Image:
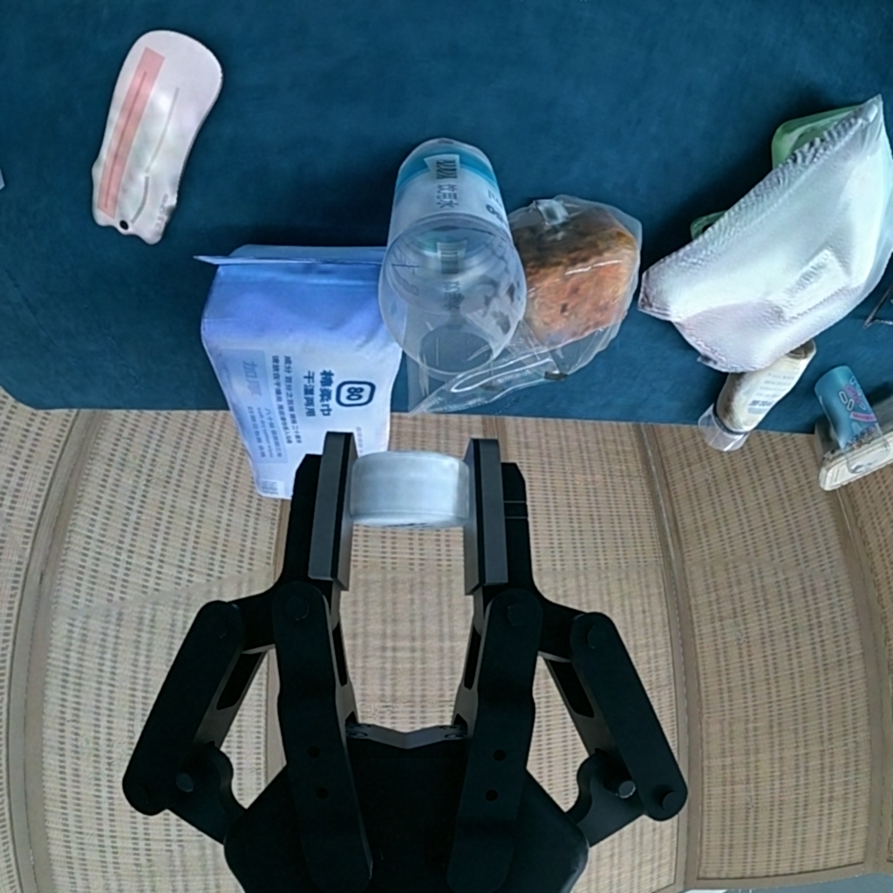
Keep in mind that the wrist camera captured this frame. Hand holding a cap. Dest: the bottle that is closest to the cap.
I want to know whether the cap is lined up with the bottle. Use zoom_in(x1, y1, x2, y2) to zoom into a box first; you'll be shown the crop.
zoom_in(250, 250, 550, 550)
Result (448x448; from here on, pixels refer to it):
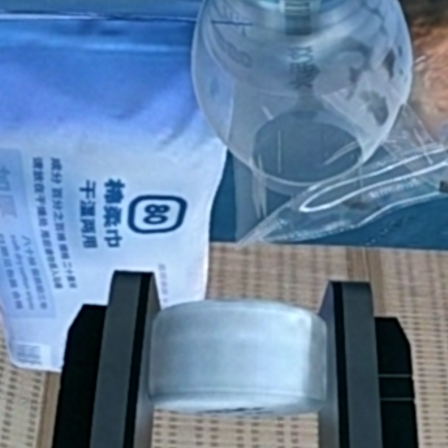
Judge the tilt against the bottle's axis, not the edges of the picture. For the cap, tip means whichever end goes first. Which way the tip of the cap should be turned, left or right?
It should be turned to the left.
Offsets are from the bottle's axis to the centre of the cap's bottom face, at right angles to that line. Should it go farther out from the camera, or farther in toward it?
Farther out from the camera, 10.2 mm.
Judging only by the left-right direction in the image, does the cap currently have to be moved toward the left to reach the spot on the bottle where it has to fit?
No
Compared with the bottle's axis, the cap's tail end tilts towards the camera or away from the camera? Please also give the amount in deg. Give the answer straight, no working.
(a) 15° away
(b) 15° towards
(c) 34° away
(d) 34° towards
a
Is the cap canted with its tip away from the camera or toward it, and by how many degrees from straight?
Tip toward the camera, 15°
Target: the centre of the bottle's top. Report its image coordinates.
(309, 203)
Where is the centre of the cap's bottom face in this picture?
(239, 319)
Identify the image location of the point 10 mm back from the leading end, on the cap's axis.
(237, 375)
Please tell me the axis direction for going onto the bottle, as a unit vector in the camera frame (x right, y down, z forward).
[-0.03, -0.86, 0.51]
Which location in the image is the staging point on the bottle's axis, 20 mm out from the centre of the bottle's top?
(313, 282)
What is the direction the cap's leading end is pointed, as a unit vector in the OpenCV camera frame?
[0.01, -0.96, 0.27]
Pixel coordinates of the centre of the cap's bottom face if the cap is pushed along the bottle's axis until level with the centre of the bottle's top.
(242, 174)
